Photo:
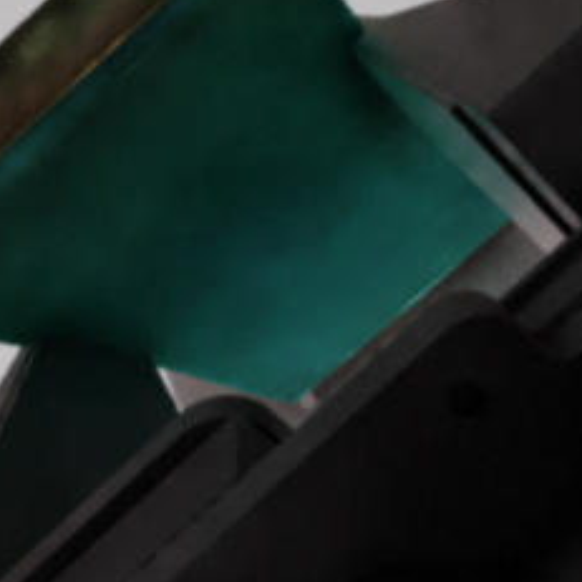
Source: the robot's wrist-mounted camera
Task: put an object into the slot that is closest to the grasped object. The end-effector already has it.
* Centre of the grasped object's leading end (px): (385, 273)
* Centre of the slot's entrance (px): (389, 274)
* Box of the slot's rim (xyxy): [252, 141, 533, 410]
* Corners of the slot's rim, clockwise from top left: (252, 337), (470, 141), (533, 208), (306, 410)
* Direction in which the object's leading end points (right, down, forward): [0.43, 0.38, 0.82]

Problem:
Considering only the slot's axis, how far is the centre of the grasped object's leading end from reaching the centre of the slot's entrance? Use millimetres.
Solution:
Hard to tell from nearly end-on: roughly 0 to 15 mm. A look from the side would help.
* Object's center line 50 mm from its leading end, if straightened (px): (325, 265)
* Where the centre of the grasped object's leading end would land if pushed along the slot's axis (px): (388, 274)

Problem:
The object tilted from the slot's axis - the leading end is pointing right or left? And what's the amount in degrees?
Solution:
Right, 10°

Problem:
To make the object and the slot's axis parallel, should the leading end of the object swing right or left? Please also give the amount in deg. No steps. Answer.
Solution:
Left, 10°

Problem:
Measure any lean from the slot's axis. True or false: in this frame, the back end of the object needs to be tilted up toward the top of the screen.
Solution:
False

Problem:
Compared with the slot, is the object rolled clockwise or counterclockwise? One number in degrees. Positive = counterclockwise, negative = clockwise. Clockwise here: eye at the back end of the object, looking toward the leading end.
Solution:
-1
